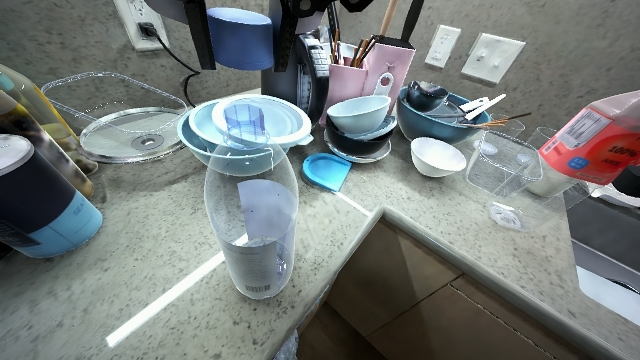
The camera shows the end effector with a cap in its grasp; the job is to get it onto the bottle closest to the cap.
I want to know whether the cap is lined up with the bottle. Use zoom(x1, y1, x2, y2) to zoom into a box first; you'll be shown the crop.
zoom(170, 0, 340, 170)
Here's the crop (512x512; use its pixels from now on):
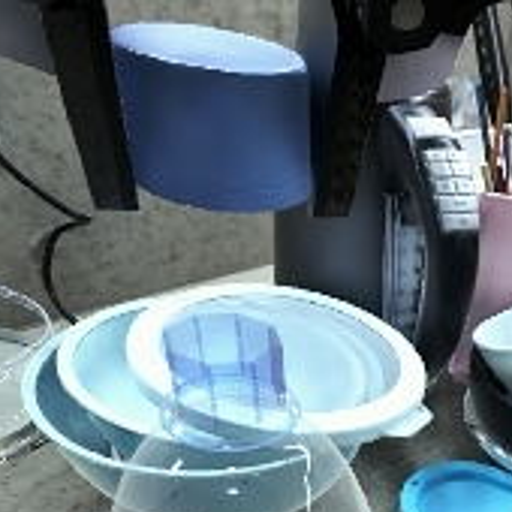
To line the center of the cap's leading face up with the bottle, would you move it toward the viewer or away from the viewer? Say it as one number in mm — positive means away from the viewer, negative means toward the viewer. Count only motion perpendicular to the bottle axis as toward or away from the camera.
2.8
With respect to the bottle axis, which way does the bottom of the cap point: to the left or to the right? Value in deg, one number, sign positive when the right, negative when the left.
-1
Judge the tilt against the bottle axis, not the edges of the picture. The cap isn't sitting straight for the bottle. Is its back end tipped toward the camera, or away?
Toward
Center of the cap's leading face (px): (223, 178)
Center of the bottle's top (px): (222, 338)
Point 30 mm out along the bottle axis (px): (202, 180)
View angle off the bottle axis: 63°
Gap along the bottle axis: 31.2 mm
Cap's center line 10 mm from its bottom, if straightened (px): (216, 110)
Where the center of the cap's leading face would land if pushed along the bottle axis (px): (241, 344)
